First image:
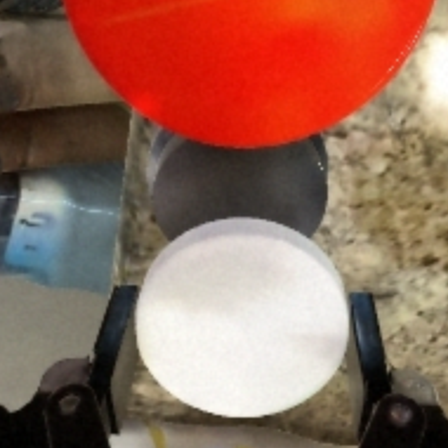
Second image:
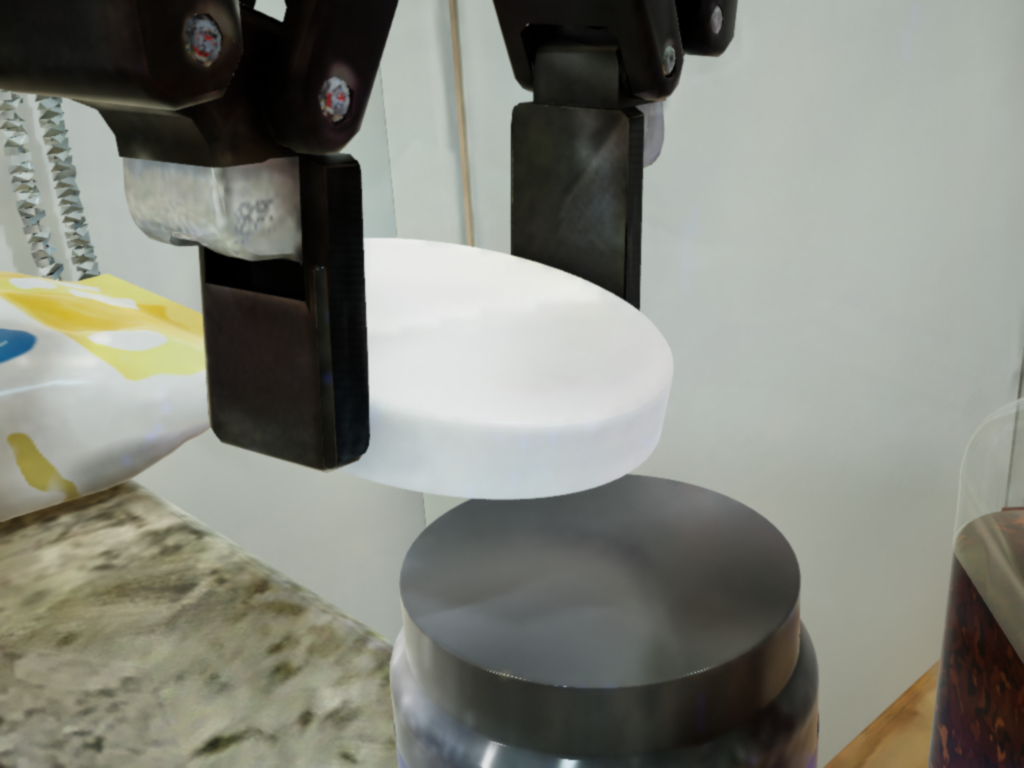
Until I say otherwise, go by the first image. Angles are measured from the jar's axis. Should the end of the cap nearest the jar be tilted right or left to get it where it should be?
left
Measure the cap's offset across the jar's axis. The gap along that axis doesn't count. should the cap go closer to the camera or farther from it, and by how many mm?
closer to the camera, 25.6 mm
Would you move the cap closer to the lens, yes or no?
Yes
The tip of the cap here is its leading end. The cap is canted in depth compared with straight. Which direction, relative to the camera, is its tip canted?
Away from the camera
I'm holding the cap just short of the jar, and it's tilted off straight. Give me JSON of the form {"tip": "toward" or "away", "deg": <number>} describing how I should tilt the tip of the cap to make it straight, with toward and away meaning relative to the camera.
{"tip": "toward", "deg": 12}
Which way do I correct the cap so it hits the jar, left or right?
right
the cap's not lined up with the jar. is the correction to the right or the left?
to the right
